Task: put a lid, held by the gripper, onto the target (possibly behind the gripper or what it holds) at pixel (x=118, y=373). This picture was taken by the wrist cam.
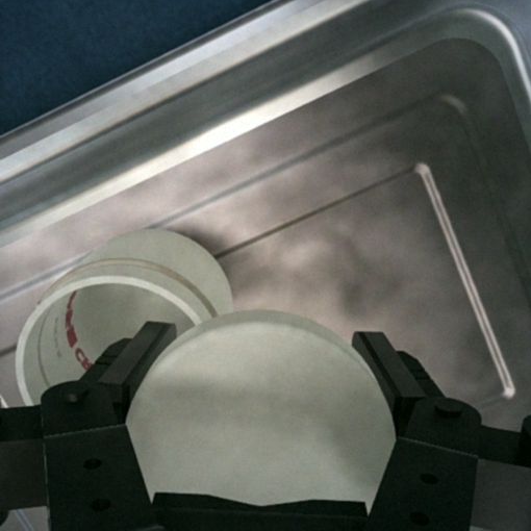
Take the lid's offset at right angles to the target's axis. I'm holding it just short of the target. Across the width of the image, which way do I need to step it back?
To the left.
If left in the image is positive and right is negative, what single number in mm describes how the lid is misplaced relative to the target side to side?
-32.5 mm
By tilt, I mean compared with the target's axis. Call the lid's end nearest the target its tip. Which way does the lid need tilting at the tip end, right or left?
Left
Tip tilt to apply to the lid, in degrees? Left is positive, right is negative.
+2°
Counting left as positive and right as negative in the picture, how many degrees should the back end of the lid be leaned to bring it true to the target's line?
-2°
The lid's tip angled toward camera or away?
away
